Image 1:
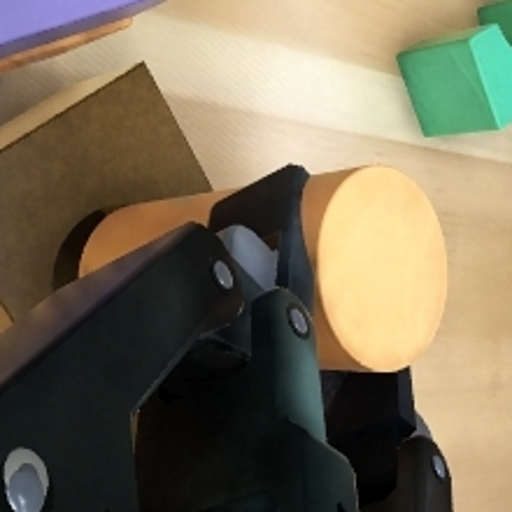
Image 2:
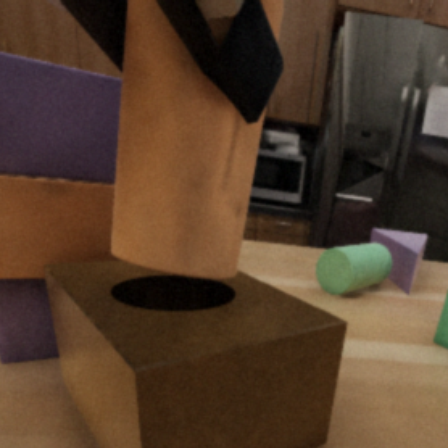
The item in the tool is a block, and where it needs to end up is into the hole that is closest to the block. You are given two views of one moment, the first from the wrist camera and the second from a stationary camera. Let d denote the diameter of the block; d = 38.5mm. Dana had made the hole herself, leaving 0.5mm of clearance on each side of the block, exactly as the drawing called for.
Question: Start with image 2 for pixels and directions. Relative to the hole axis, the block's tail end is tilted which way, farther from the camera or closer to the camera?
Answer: Farther
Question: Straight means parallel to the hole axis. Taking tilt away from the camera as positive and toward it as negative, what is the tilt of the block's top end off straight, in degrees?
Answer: +3°
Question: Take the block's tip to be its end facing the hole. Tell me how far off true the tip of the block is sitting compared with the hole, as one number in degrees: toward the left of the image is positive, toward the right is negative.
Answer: 8°
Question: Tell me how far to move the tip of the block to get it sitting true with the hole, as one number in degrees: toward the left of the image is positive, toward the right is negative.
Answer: -8°
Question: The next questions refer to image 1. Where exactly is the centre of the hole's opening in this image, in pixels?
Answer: [124, 279]
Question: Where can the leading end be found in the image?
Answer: [143, 280]
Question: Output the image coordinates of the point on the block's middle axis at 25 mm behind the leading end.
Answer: [208, 276]
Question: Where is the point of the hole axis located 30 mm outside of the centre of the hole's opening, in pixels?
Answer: [185, 285]
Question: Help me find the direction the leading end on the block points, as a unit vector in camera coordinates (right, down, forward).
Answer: [-0.66, 0.09, 0.74]
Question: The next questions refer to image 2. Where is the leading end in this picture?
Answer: [177, 263]
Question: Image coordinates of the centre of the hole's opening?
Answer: [176, 290]
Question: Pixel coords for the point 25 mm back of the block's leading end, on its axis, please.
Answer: [187, 182]
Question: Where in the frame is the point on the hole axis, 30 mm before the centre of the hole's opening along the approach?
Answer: [173, 195]
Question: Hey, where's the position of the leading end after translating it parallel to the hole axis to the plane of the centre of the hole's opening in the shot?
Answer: [178, 290]
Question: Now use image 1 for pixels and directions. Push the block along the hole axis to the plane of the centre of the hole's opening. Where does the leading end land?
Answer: [125, 278]
